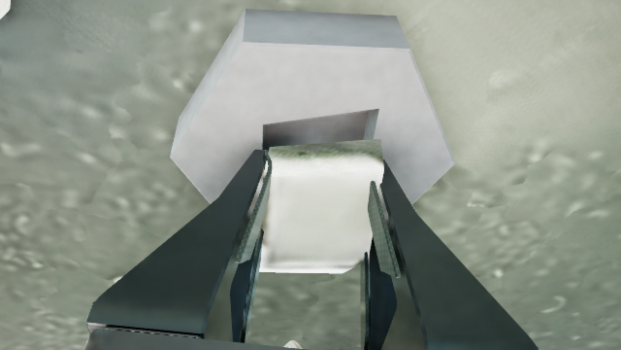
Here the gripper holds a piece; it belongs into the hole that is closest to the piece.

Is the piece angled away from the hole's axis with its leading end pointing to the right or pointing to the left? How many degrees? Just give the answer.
Right, 6°
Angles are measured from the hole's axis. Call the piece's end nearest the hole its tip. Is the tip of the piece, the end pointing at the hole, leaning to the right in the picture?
Yes
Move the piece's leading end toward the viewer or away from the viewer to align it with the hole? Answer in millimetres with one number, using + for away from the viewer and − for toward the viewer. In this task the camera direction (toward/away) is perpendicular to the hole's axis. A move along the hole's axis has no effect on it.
0
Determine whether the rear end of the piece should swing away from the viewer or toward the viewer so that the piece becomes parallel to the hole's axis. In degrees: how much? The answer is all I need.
Away, 5°
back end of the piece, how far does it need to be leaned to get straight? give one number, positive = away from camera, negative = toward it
+5°
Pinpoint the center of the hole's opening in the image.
(316, 161)
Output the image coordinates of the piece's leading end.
(319, 186)
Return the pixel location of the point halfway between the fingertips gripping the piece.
(320, 175)
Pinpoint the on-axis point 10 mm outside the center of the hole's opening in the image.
(318, 180)
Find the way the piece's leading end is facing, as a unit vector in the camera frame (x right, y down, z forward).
[0.06, -0.58, 0.81]
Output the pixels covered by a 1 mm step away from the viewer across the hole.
2.3
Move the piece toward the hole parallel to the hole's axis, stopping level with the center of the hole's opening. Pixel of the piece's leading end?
(317, 161)
